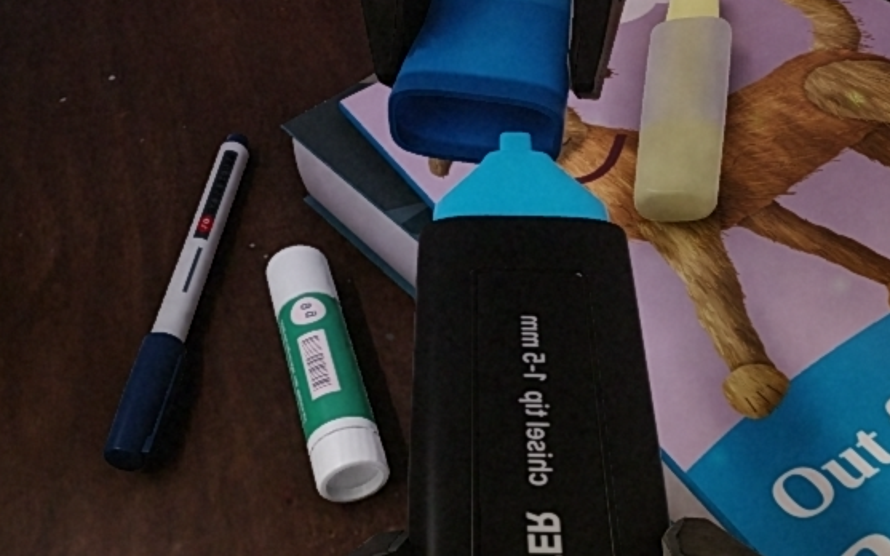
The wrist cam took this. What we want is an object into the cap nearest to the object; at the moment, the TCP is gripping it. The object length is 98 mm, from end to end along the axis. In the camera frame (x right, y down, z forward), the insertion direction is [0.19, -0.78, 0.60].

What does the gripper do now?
Tilt the object's tail end 9° left and 5° farther from the camera, pivoting on its leading end. Shift the object 6.2 mm left and 1.9 mm farther from the camera. Then push it straight in.
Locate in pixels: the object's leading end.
(515, 135)
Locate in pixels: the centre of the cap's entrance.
(473, 130)
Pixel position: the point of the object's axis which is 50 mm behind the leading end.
(529, 406)
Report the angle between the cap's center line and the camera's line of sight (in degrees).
41°
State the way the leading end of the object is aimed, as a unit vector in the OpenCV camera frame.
[0.01, -0.75, 0.66]
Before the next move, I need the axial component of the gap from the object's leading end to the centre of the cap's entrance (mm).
1.2 mm
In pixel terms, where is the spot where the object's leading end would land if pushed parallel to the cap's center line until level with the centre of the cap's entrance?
(516, 130)
